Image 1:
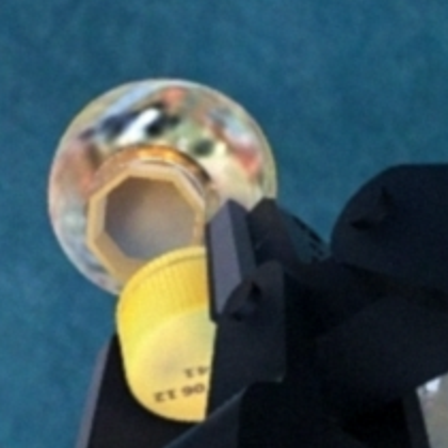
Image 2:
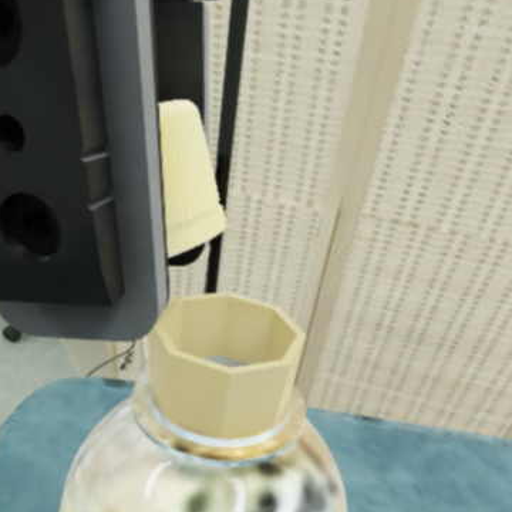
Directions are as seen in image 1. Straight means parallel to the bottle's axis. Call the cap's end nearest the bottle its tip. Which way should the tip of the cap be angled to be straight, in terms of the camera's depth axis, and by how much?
Away from the camera, 16°
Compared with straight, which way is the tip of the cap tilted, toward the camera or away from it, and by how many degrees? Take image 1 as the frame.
Toward the camera, 16°
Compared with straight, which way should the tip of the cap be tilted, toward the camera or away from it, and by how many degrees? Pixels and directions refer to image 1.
Away from the camera, 16°
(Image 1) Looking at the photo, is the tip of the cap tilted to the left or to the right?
To the left.
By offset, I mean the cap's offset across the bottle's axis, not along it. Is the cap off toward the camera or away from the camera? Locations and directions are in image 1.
away from the camera
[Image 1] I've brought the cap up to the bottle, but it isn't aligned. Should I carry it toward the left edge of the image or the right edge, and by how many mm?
The left edge, 13.2 mm
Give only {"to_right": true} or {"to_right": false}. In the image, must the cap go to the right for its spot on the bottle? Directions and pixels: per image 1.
{"to_right": false}
